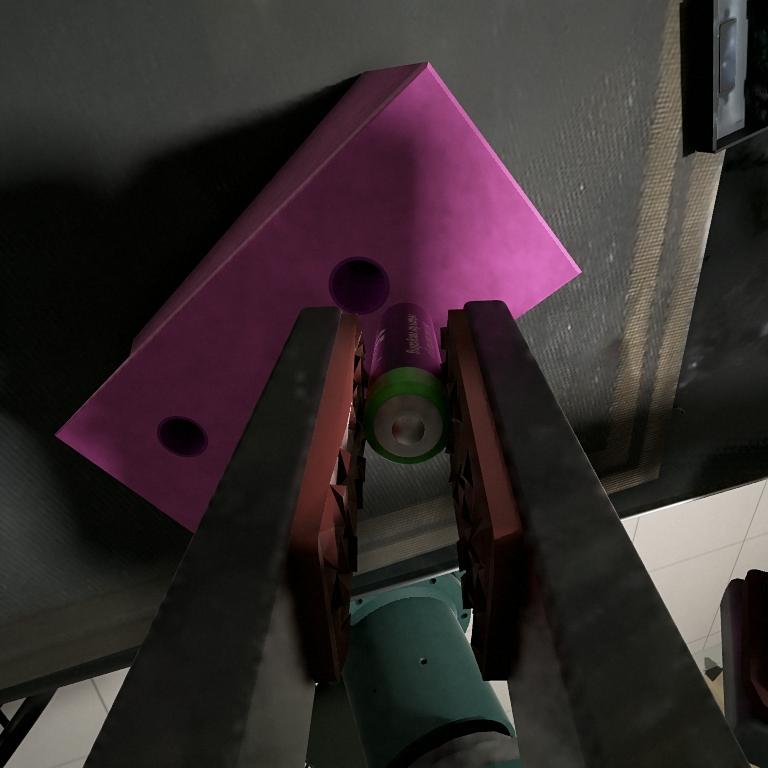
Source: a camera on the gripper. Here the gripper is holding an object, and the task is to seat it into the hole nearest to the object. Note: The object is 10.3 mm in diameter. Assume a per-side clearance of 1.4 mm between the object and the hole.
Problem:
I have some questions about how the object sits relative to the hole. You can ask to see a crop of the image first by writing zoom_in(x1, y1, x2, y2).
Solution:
zoom_in(250, 140, 620, 510)
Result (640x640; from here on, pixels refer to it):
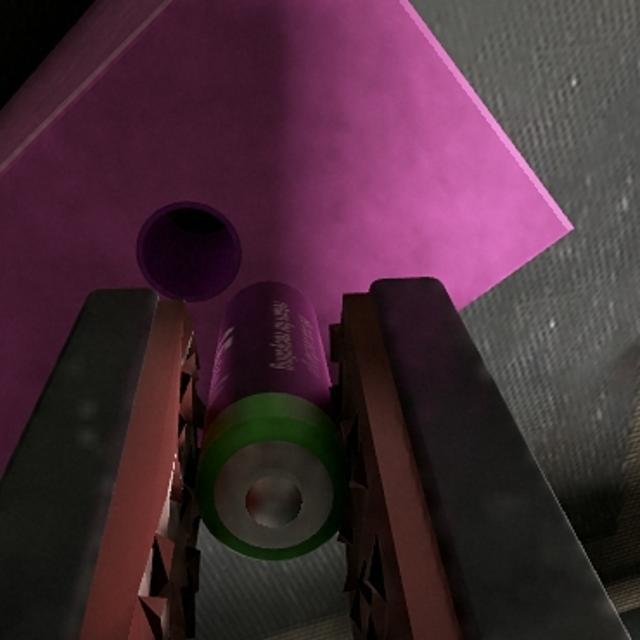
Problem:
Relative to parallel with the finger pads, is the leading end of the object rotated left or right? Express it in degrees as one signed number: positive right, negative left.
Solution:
0
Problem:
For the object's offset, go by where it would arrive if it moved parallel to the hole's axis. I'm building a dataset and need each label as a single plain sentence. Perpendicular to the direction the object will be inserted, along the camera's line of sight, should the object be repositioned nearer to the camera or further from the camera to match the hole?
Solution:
It should be repositioned further from the camera.
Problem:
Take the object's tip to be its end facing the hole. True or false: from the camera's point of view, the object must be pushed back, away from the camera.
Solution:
True
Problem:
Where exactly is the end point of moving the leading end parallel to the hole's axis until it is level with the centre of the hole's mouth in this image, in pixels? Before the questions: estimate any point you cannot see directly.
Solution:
(270, 228)
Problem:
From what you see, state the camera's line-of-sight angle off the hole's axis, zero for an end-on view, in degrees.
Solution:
21
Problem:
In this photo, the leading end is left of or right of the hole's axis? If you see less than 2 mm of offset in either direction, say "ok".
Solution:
Right
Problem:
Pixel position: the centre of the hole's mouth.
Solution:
(188, 253)
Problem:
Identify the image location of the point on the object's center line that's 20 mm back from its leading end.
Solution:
(270, 383)
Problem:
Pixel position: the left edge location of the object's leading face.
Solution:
(221, 320)
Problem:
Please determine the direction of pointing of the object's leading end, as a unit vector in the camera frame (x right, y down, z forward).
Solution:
[0.03, -0.35, 0.94]
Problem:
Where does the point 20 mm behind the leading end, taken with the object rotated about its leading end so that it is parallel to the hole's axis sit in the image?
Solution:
(267, 420)
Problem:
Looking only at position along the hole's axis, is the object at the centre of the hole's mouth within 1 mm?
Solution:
No
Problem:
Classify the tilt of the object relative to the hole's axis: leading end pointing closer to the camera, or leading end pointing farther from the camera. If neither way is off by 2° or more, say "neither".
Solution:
Farther
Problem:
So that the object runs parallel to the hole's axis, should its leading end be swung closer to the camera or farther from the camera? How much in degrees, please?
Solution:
10° closer
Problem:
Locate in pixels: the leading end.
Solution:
(269, 326)
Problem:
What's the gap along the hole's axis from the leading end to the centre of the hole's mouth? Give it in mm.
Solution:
31.9 mm
